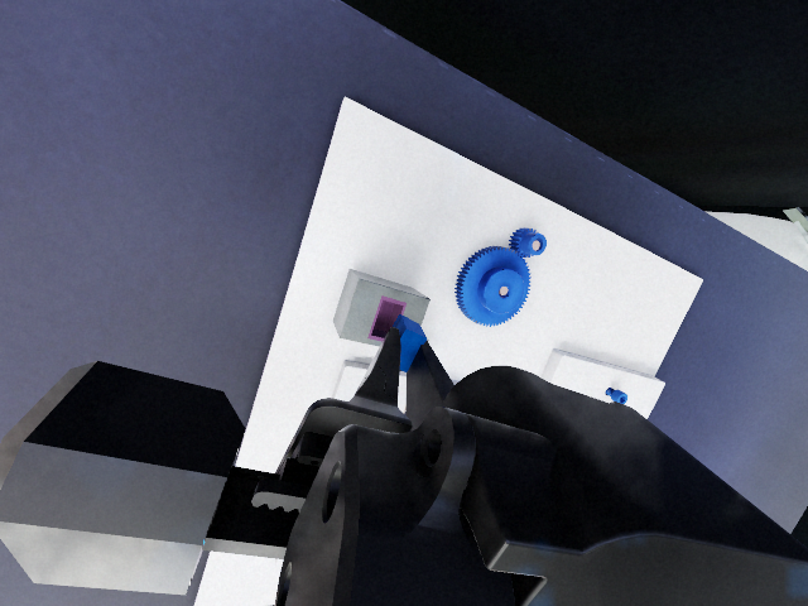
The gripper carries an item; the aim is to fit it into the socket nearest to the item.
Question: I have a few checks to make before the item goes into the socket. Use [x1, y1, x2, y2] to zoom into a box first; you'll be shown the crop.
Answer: [310, 250, 440, 380]
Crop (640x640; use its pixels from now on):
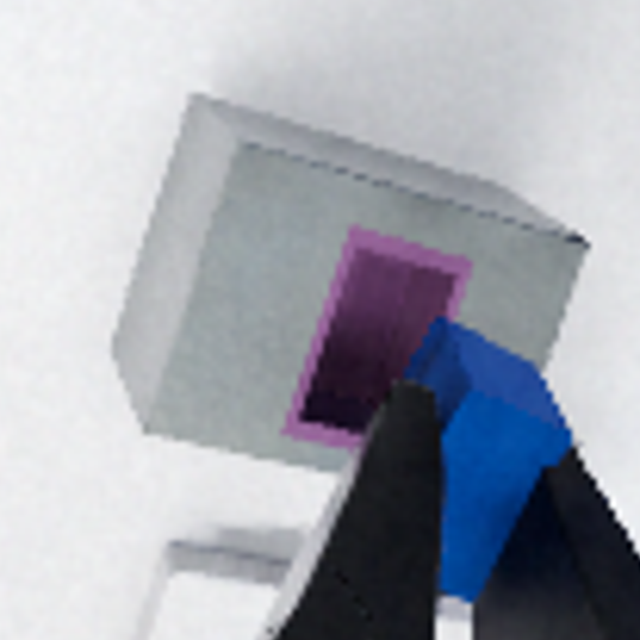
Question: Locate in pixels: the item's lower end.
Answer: [431, 389]
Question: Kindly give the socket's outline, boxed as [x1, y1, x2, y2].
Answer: [296, 246, 460, 443]
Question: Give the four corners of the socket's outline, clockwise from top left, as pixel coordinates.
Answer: [356, 246], [460, 275], [400, 443], [296, 420]
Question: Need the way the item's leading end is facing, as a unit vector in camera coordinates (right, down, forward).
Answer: [-0.16, -0.35, 0.92]
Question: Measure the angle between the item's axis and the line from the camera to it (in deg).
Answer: 26 degrees
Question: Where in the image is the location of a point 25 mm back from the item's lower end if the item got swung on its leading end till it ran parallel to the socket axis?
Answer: [507, 474]
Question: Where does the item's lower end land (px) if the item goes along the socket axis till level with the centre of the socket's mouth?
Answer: [381, 333]
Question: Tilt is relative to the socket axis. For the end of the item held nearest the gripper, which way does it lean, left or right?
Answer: left
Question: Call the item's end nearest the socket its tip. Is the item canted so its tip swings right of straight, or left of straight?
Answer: Right
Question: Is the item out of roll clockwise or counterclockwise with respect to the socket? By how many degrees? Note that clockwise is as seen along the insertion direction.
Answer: Clockwise, 8 degrees
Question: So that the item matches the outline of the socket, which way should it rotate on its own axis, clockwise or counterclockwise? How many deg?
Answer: Counterclockwise, 8 degrees
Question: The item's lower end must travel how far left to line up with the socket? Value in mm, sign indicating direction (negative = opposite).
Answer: 0
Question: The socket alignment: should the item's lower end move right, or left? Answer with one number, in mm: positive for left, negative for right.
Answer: 0
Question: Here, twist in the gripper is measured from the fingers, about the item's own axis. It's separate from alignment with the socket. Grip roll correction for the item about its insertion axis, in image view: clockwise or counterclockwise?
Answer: counterclockwise
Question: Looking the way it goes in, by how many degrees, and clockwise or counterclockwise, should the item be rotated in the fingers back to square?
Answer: It should be rotated 6° counterclockwise back to square.
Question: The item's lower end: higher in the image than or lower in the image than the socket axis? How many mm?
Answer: Higher, 2 mm
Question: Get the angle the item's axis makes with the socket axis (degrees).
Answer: 10 degrees
